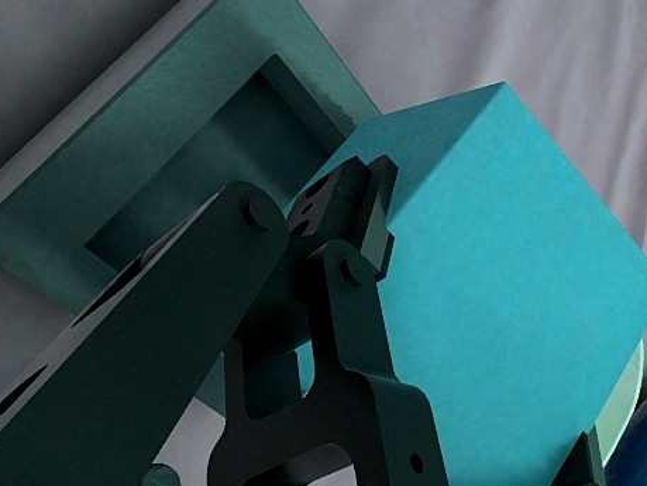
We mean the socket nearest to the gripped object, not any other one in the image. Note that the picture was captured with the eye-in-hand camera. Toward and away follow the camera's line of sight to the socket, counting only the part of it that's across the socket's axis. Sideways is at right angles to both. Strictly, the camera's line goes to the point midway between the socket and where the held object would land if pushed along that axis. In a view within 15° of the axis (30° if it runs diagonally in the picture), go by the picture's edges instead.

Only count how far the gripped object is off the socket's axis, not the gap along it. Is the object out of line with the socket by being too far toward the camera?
No
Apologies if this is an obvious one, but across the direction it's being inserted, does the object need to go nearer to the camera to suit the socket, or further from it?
nearer
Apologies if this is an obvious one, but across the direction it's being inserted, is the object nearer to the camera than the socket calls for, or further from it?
further
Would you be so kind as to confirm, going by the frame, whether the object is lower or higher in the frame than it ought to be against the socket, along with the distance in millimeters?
Lower, 2.6 mm
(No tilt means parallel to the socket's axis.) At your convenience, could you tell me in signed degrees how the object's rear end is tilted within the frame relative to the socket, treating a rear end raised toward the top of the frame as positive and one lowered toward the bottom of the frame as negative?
+5°
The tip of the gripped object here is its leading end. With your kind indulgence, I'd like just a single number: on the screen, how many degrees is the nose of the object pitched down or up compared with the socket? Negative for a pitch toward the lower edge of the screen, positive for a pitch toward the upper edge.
-5°
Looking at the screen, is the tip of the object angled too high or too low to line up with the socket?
Too low
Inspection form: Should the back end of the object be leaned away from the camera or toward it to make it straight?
The back end should be leaned 13° away from the camera.
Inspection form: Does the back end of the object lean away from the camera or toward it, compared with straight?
The back end leans 13° toward the camera.
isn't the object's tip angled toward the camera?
no
